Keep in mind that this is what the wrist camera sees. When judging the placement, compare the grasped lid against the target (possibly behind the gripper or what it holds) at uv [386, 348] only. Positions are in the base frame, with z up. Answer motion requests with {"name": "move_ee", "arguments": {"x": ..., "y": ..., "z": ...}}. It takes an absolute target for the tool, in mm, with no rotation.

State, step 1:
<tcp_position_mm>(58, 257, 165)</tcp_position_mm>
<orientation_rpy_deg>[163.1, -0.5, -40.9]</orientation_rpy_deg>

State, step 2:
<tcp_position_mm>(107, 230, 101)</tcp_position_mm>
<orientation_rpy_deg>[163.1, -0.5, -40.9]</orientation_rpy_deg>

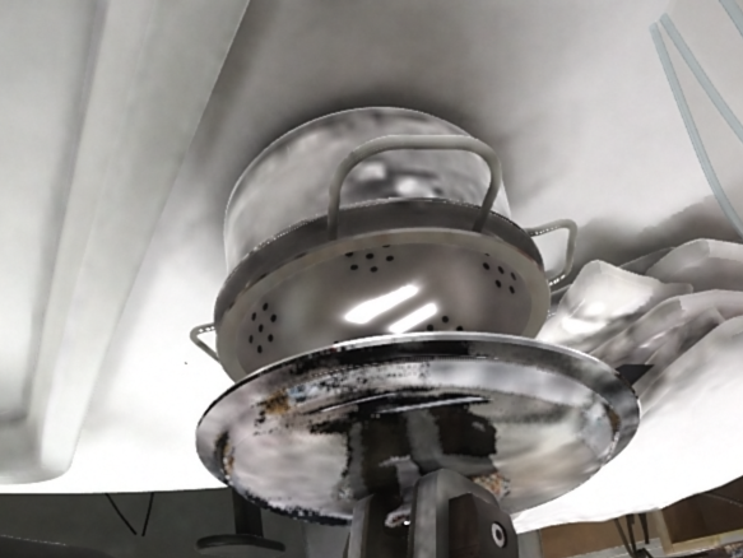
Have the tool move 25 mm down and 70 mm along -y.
{"name": "move_ee", "arguments": {"x": 107, "y": 160, "z": 76}}
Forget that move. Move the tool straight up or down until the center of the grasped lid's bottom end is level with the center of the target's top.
{"name": "move_ee", "arguments": {"x": 107, "y": 230, "z": 56}}
